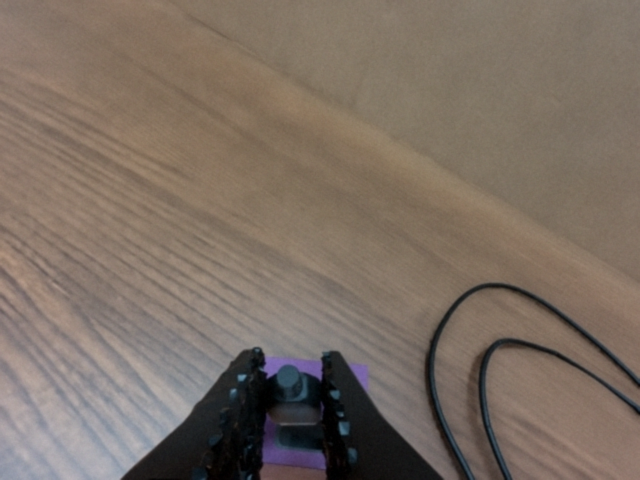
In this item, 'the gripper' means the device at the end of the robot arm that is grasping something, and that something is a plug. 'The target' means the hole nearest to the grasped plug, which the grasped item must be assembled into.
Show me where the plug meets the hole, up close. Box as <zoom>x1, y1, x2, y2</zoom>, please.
<zoom>200, 310, 370, 480</zoom>
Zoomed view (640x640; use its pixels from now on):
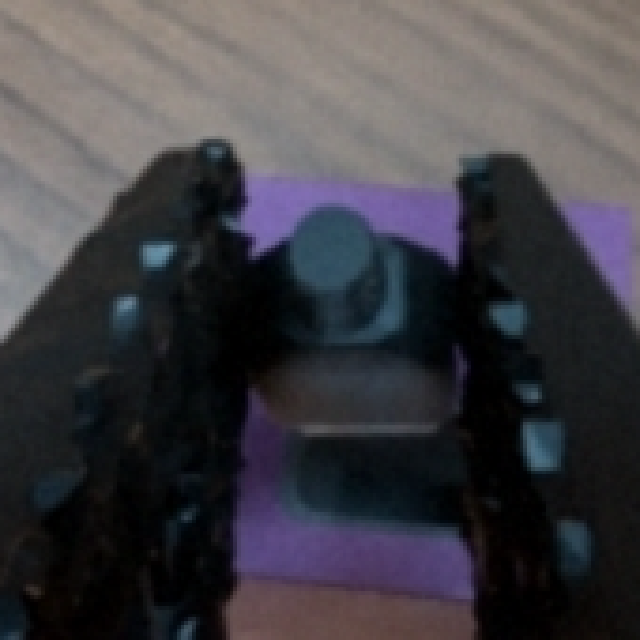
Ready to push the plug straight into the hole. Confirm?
No. Swing the plug's rear end 5 degrees further from the camera, pivoting on its leading end. Roll it 7 degrees clockwise, as seen from its rear end. Shift the plug 1.7 mm nearer to the camera. Then slide it straight in.
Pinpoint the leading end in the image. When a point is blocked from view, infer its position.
(371, 404)
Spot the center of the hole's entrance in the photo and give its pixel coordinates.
(391, 461)
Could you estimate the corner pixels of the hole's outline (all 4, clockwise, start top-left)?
(312, 397), (485, 415), (476, 530), (292, 509)
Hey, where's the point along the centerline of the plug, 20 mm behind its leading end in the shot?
(355, 345)
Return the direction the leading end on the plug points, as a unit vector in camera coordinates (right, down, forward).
[0.01, 0.65, 0.76]
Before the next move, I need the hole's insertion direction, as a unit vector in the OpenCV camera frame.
[0.03, 0.71, 0.70]
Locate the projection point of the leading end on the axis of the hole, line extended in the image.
(381, 422)
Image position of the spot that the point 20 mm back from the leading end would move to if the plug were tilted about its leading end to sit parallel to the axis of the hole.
(350, 322)
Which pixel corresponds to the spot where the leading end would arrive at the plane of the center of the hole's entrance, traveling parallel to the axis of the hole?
(381, 444)
